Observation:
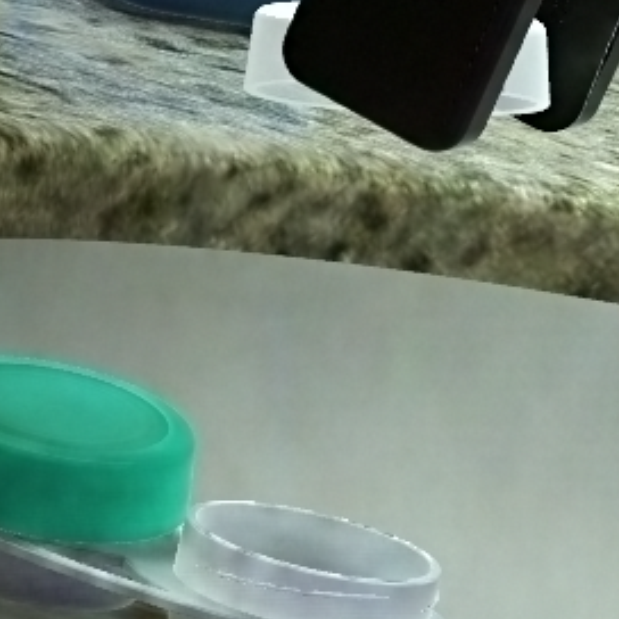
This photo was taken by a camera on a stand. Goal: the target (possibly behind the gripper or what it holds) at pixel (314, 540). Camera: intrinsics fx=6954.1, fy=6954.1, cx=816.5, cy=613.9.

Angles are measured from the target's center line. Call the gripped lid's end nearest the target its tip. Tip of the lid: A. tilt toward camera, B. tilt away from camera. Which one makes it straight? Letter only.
B
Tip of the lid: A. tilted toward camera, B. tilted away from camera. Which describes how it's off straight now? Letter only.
A
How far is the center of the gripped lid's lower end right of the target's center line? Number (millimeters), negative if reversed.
-2
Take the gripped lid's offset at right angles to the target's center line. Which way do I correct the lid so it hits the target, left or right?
right
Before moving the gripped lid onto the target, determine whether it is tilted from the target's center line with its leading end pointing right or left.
Right
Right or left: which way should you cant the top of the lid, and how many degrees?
Right, 10 degrees
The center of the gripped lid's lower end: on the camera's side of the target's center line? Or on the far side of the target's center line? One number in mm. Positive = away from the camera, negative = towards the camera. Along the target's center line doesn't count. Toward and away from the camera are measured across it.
17
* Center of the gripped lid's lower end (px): (396, 98)
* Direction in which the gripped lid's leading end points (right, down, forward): [-0.06, 0.98, 0.17]
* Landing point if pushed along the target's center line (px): (303, 500)
